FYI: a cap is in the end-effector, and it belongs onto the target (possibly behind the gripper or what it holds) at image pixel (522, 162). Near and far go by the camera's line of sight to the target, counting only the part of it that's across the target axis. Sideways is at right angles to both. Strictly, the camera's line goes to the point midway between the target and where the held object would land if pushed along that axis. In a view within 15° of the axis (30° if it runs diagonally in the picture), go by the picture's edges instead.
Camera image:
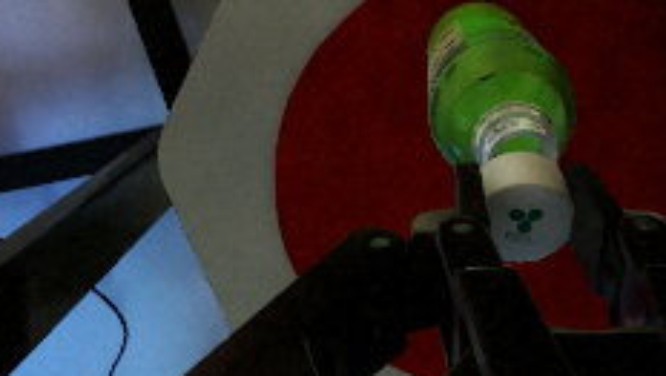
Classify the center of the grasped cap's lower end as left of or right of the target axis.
left

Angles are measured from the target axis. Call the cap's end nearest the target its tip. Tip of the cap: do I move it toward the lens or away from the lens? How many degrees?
Away from the lens, 9°

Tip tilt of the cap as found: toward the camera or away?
As found, the tip is tilted 9° toward the camera.

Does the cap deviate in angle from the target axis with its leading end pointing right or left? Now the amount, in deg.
right, 4°

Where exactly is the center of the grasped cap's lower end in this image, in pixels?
[516, 189]

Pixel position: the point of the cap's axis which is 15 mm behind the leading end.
[524, 219]

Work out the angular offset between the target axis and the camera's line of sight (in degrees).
25°

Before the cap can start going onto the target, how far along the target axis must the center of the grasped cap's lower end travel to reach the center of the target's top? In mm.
19.7 mm

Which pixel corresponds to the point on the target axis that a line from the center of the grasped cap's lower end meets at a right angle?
[532, 187]

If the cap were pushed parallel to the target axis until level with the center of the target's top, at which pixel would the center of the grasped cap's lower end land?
[508, 165]

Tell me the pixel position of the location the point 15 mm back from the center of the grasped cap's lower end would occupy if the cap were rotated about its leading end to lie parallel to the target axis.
[524, 212]
